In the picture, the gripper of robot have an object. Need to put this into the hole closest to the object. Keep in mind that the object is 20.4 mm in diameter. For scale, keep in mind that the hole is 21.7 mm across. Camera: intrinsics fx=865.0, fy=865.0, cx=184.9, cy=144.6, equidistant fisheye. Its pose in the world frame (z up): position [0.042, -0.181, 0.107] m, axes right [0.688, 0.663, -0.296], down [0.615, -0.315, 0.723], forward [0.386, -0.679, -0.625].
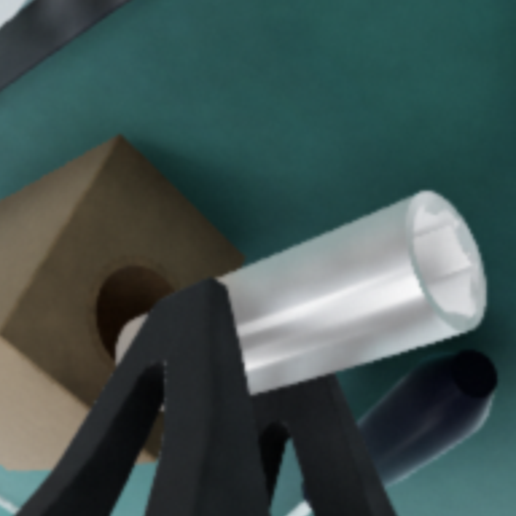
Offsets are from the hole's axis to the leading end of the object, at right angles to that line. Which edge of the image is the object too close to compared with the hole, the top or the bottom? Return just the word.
bottom
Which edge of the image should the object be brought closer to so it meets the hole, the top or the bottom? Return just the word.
top
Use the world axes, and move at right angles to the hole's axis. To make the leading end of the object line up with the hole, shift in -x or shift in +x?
-x
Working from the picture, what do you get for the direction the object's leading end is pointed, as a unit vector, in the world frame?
[0.03, -1.00, 0.07]
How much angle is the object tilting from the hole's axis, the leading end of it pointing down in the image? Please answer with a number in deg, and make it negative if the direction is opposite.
3
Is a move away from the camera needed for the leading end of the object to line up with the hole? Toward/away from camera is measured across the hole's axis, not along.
yes
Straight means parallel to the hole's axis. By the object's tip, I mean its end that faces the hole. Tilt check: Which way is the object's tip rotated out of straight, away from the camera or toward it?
The tip is rotated 2° toward the camera.
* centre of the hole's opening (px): [142, 320]
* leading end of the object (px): [151, 363]
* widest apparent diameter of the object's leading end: 97 px
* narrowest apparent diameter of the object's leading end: 72 px
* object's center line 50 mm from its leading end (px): [369, 289]
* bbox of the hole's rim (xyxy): [95, 265, 184, 376]
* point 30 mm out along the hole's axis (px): [253, 287]
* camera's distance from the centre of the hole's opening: 16.7 cm
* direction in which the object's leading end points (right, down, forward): [-0.66, 0.38, 0.64]
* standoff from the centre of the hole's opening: 4 mm
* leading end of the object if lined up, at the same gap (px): [155, 316]
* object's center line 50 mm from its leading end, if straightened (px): [367, 311]
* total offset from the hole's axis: 9 mm
